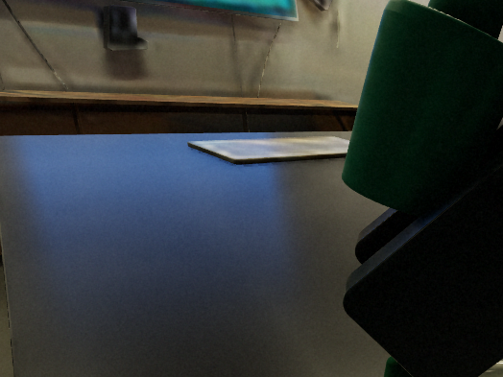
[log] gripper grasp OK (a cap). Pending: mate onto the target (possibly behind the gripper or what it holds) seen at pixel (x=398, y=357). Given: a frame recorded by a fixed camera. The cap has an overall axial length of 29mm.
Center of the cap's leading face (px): (399, 198)
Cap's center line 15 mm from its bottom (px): (434, 93)
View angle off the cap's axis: 78 degrees
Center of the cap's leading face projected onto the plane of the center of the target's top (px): (400, 351)

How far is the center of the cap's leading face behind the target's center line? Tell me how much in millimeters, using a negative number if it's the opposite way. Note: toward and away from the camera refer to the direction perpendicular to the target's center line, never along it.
2

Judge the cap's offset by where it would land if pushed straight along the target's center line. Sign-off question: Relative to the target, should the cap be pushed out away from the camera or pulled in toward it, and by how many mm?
In toward the camera, 2 mm
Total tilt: 18 degrees
